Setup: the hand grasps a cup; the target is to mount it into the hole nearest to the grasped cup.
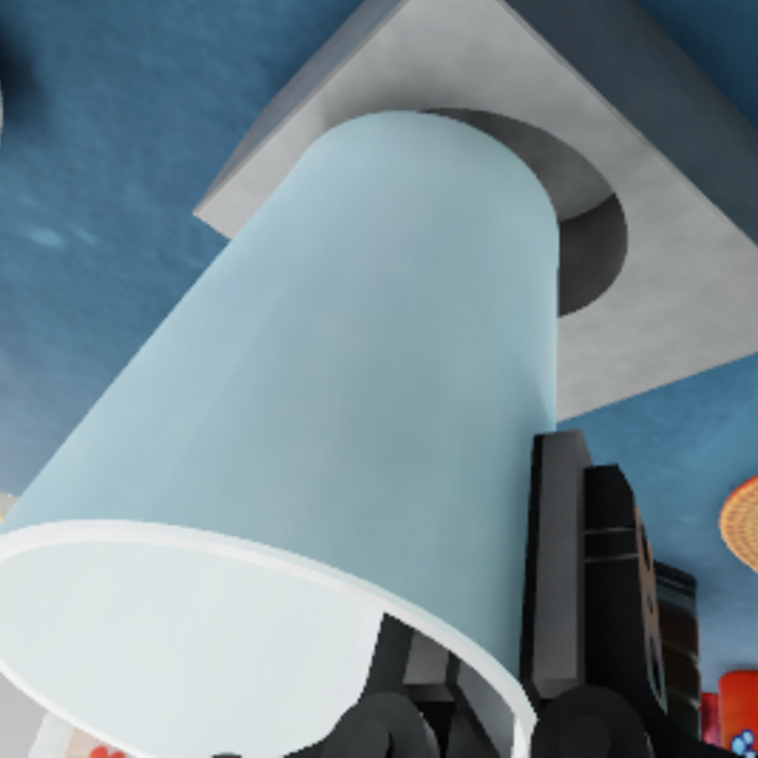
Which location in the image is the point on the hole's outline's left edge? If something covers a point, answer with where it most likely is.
(333, 182)
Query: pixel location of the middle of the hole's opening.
(476, 230)
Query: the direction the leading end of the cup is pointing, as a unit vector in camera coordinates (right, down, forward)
[0.16, -0.58, 0.80]
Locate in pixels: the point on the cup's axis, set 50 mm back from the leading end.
(361, 395)
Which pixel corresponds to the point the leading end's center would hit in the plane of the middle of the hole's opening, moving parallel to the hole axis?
(428, 213)
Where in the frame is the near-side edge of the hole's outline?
(517, 119)
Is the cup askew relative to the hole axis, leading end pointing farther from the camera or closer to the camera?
Farther
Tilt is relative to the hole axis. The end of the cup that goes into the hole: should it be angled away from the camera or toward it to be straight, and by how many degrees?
Toward the camera, 9.0°
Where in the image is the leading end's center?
(421, 234)
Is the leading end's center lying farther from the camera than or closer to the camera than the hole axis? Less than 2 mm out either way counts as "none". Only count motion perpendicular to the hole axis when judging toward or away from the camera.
none
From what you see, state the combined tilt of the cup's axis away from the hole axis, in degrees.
9.1°
